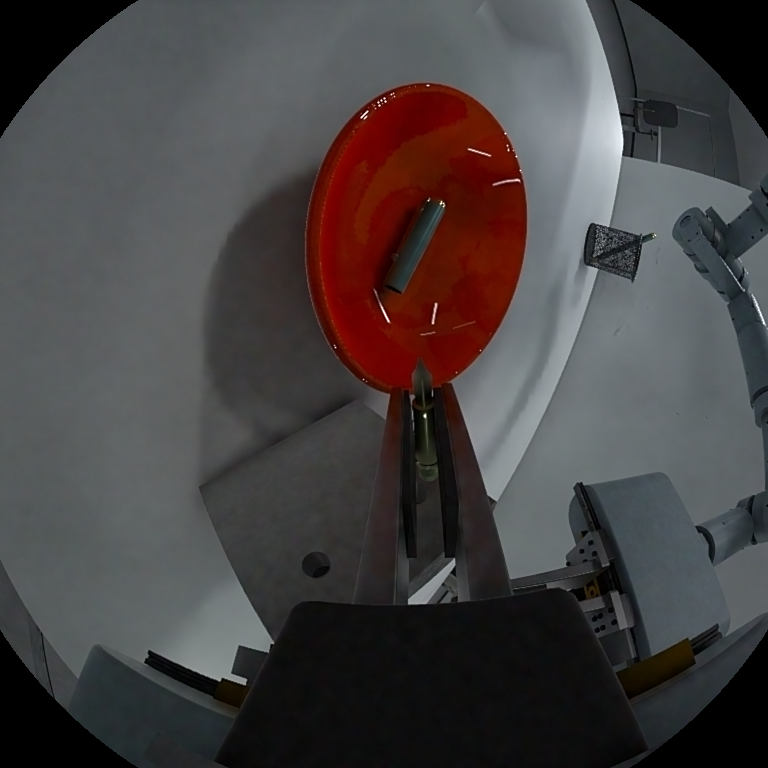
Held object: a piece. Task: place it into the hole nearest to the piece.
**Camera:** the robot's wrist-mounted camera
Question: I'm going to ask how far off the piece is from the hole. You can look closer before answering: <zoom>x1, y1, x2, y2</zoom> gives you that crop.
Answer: <zoom>350, 400, 480, 530</zoom>
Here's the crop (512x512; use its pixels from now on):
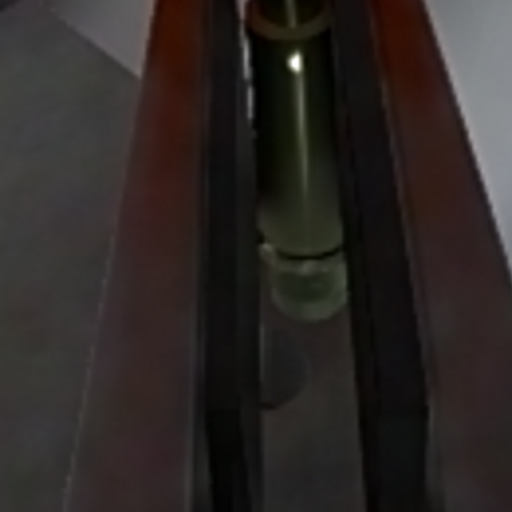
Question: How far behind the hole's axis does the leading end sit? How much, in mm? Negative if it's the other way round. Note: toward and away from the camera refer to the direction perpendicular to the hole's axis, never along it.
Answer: +5
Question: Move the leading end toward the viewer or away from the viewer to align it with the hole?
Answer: Toward
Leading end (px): [310, 293]
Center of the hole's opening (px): [256, 367]
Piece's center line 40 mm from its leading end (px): [291, 17]
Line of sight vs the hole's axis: 34 deg
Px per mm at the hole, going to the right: 8.8
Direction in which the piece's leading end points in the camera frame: [0.14, 0.81, 0.57]
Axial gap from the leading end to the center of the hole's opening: 8 mm
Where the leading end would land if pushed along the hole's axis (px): [308, 332]
